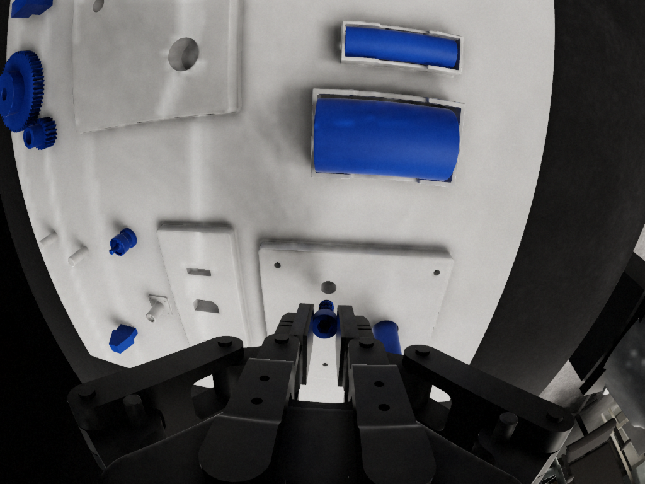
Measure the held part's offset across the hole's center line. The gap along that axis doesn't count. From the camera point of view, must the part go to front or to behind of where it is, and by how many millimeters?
To front, 4.3 mm
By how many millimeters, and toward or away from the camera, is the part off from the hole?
4.3 mm away from the camera.
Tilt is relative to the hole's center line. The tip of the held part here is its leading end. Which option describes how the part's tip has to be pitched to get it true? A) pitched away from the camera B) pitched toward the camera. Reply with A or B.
B
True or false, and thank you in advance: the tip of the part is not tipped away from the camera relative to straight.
False
